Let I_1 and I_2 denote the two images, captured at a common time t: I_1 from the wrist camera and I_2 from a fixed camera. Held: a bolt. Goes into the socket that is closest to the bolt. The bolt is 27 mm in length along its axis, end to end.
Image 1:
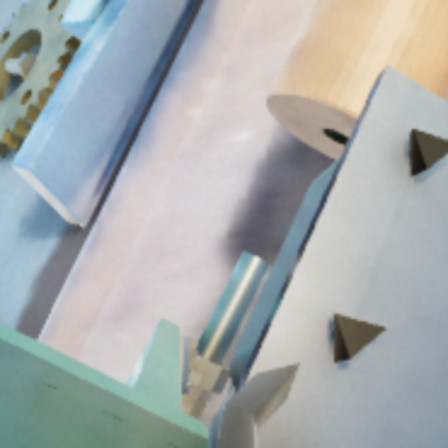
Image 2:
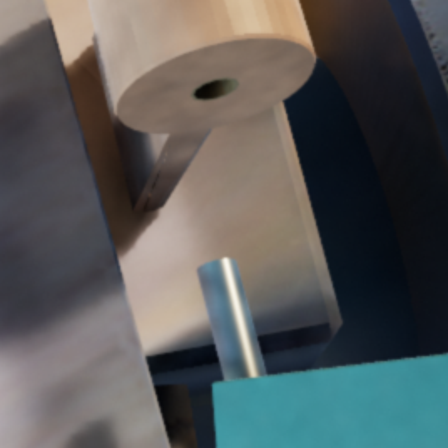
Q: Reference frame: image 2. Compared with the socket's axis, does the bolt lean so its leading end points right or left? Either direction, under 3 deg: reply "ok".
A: ok

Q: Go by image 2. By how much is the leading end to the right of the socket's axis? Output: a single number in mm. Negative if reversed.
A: -6.6

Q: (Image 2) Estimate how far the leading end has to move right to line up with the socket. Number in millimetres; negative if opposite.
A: +6.6
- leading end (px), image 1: [256, 258]
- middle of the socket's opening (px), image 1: [338, 137]
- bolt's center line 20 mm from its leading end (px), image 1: [211, 349]
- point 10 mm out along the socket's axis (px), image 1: [315, 183]
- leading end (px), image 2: [216, 265]
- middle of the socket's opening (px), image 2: [214, 89]
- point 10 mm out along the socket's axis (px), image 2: [230, 147]
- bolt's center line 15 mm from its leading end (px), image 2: [241, 363]
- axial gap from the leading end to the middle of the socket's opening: 27.5 mm
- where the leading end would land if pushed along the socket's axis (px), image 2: [173, 99]
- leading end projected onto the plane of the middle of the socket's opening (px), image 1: [316, 135]
